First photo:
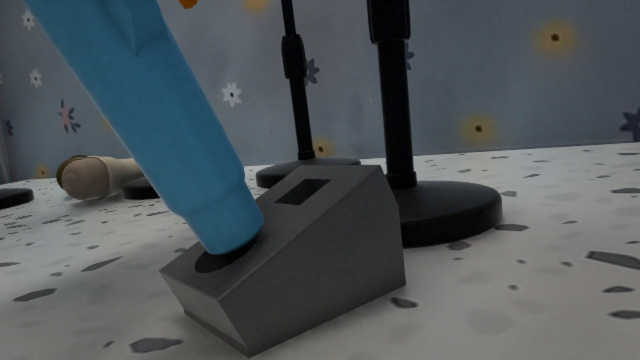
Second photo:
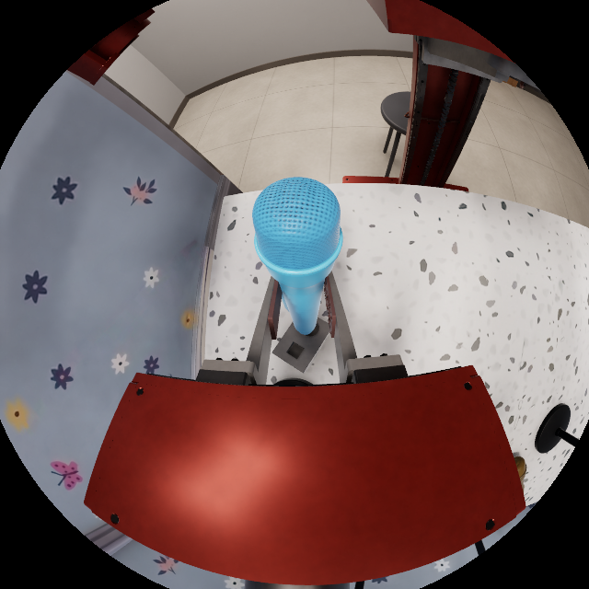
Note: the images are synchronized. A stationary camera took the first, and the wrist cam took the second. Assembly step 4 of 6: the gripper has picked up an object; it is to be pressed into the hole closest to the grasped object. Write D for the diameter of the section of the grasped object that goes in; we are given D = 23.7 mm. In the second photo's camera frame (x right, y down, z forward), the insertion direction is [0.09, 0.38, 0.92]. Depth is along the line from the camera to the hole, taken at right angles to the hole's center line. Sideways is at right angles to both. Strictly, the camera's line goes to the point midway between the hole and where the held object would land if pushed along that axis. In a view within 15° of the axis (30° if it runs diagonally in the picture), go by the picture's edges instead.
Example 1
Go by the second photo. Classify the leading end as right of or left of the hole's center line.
Left
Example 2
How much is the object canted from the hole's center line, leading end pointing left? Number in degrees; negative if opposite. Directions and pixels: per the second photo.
1.1
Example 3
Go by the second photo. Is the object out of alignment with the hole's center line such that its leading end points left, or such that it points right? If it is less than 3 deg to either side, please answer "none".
none
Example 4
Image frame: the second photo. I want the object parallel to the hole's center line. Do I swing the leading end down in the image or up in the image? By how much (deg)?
Up, 0.7 deg
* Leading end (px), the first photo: (237, 236)
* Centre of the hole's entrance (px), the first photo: (227, 249)
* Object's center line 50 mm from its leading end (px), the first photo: (160, 112)
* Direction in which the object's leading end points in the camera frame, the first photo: [0.44, 0.84, 0.34]
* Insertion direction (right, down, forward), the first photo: [0.42, 0.85, 0.33]
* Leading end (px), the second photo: (305, 327)
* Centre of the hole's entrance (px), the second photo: (310, 327)
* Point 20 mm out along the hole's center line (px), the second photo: (309, 323)
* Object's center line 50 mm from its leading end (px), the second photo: (304, 316)
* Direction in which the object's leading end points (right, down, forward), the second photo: [0.07, 0.40, 0.92]
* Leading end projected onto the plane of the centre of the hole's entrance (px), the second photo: (305, 327)
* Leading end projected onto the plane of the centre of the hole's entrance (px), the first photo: (242, 245)
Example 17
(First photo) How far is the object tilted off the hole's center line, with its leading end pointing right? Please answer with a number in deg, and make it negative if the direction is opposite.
1.3
